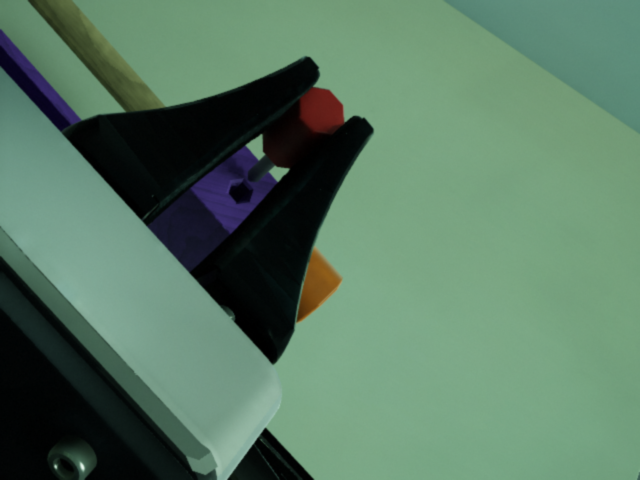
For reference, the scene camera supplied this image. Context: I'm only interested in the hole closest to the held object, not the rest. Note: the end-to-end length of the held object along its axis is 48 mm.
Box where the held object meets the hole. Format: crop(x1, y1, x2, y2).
crop(210, 130, 310, 230)
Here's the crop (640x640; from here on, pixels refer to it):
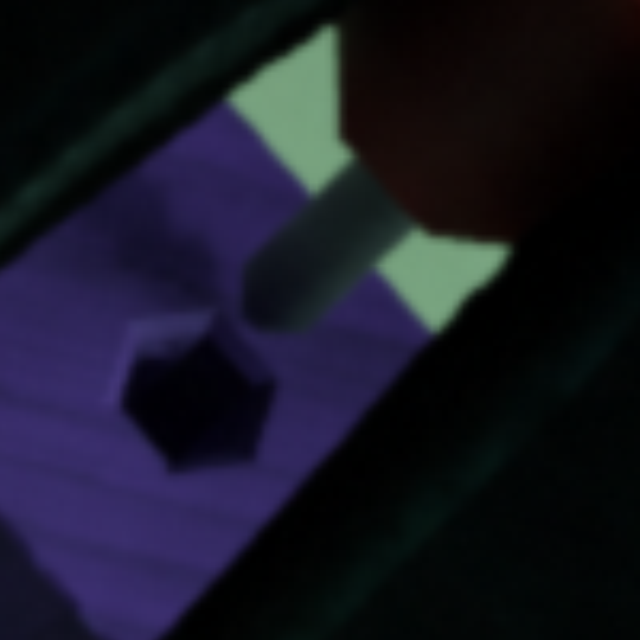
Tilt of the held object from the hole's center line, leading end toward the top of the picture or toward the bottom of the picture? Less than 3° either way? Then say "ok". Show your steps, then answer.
Leading end at (261, 311)
30 mm back along its center line: (531, 51)
If it were straight, that would be at (481, 93)
The difference has a component of 49.8 px toward the top of the picture
At about 23.25 px/mm, that's 49.8 / 23.25 = 2.1 mm
Its back end leans asin(2.1 / 30) = 4° that way, so its leading end points toward the bottom of the picture
Final answer: Down
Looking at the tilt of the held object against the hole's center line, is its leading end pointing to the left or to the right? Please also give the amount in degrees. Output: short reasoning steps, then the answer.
Leading end at (261, 311)
30 mm back along its center line: (531, 51)
If it were straight, that would be at (481, 93)
The difference has a component of 50.6 px to the right
At about 23.51 px/mm, that's 50.6 / 23.51 = 2.2 mm
Its back end leans asin(2.2 / 30) = 4° that way, so its leading end points to the left
Final answer: 4° left
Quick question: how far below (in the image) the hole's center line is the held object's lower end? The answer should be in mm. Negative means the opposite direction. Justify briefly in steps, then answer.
Leading end at (261, 311), hole at (192, 390)
Gap along the axis ≈ 1.9 mm
Pushed straight in, it lands at (248, 324)
Its miss has a component of 72.7 px toward the top of the picture
Scale that way ≈ 21.38 px/mm
Offset = 72.7 / 21.38 = 3.4 mm
Final answer: -3.4
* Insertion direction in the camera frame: [-0.36, 0.24, 0.90]
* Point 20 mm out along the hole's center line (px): (330, 255)
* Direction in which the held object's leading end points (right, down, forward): [-0.42, 0.30, 0.85]
